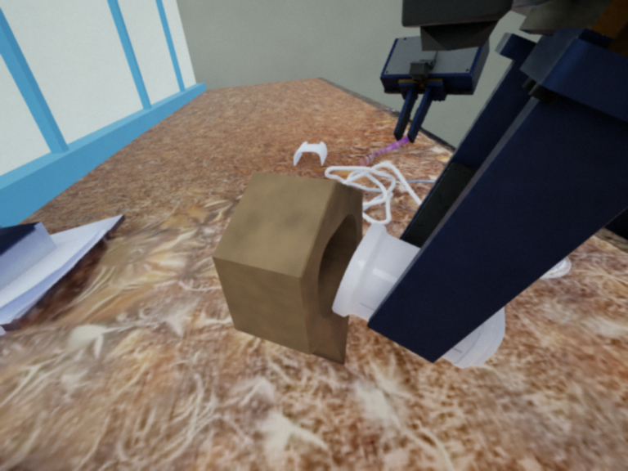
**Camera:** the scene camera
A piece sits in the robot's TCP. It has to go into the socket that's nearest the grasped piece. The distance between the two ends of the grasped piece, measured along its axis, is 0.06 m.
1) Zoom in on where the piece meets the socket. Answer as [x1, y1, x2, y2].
[290, 100, 580, 390]
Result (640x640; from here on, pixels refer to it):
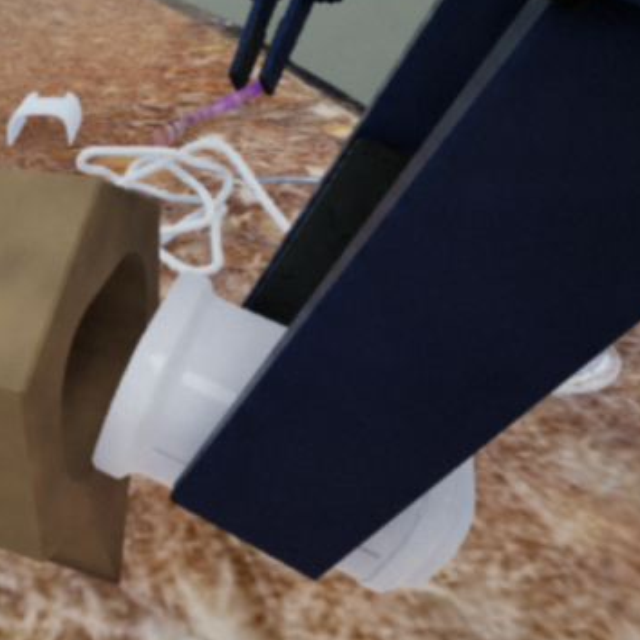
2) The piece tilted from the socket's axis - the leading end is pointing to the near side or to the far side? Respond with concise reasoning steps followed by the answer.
If it were straight, the piece would be seen about 75° from end-on
It's seen about 85° from end-on
Its tail end leans 85 - 75 = 10° to the far side, so its leading end points to the near side
=> near side
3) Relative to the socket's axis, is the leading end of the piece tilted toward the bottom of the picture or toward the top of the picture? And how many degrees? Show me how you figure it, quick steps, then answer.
Leading end at (139, 364)
50 mm back along its center line: (388, 478)
If it were straight, that would be at (417, 421)
The difference has a component of 63.6 px toward the bottom of the picture
At about 5.63 px/mm, that's 63.6 / 5.63 = 11.3 mm
Its tail end leans asin(11.3 / 50) = 13° that way, so its leading end points toward the top of the picture
=> 13 degrees up
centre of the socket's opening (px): (110, 362)
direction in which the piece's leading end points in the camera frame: [-0.89, -0.40, 0.23]
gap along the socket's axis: 5.0 mm
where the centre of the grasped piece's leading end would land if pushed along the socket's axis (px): (116, 359)
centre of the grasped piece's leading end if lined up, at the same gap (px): (133, 367)
